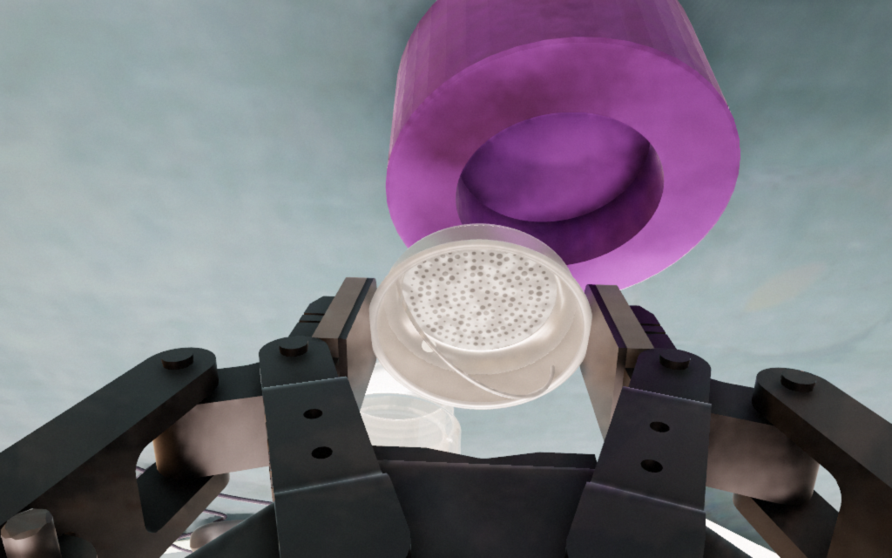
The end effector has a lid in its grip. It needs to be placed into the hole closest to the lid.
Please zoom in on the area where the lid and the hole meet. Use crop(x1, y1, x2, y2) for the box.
crop(230, 18, 770, 558)
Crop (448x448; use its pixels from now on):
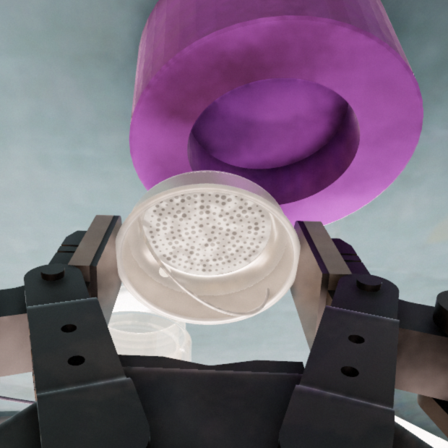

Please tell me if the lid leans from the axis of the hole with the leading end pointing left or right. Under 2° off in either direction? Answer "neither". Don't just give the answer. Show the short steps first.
Leading end at (206, 228)
30 mm back along its center line: (206, 302)
If it were straight, that would be at (208, 317)
The difference has a component of 0.2 px left
At about 3.85 px/mm, that's 0.2 / 3.85 = 0.1 mm
Its back end leans asin(0.1 / 30) = 0° that way
Answer: neither

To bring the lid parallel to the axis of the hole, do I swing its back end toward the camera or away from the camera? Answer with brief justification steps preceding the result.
If it were straight, the lid would be seen about 51° from end-on
It's seen about 39° from end-on
Its back end leans 51 - 39 = 12° toward the camera, so its leading end points away from the camera
Answer: away

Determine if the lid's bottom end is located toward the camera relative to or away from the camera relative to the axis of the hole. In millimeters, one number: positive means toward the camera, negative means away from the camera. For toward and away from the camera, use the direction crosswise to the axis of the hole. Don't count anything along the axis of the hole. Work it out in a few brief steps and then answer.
Leading end at (206, 228), hole at (272, 149)
Gap along the axis ≈ 25.1 mm
Pushed straight in, it lands at (205, 169)
Its miss has a component of 13.3 px away from the camera
Scale that way ≈ 2.25 px/mm
Offset = 13.3 / 2.25 = 5.9 mm
Answer: -5.9

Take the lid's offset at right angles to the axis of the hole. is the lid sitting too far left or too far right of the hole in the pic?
too far left

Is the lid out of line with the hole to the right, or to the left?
left
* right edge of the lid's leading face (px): (278, 222)
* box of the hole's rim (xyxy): [187, 77, 360, 205]
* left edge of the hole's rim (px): (187, 157)
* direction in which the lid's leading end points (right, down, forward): [0.04, -0.61, 0.79]
